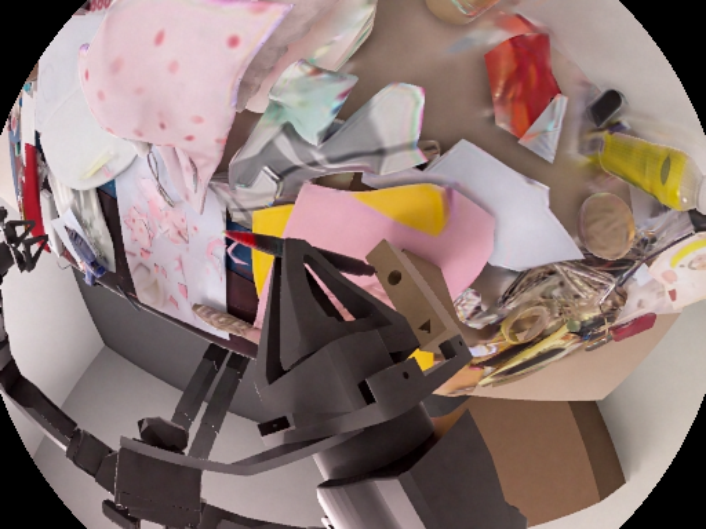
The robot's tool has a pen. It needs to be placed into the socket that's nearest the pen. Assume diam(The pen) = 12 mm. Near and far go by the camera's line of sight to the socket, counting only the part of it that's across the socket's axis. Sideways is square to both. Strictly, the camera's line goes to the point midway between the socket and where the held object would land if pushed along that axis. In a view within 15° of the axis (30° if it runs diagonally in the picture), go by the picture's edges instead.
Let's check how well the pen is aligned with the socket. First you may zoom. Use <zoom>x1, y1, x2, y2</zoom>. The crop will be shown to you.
<zoom>310, 210, 450, 350</zoom>
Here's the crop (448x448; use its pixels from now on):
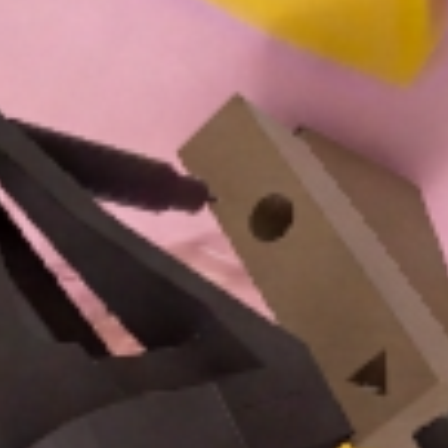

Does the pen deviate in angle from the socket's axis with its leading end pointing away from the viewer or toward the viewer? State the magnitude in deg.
3° toward

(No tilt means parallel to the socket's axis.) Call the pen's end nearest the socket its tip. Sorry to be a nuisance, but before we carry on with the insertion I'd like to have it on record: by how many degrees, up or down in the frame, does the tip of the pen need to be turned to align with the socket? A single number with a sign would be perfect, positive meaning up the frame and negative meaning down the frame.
-10°

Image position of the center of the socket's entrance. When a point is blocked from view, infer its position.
(271, 217)

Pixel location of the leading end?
(216, 201)

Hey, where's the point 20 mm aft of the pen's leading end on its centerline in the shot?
(153, 185)

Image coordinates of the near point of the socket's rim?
(289, 227)

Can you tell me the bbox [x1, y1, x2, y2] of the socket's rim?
[249, 193, 293, 242]

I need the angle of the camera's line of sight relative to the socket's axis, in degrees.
38

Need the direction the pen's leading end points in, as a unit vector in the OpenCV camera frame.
[0.76, 0.20, 0.62]

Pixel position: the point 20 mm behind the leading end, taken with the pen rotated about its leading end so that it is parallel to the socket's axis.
(163, 172)

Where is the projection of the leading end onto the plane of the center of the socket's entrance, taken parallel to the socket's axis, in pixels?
(267, 229)
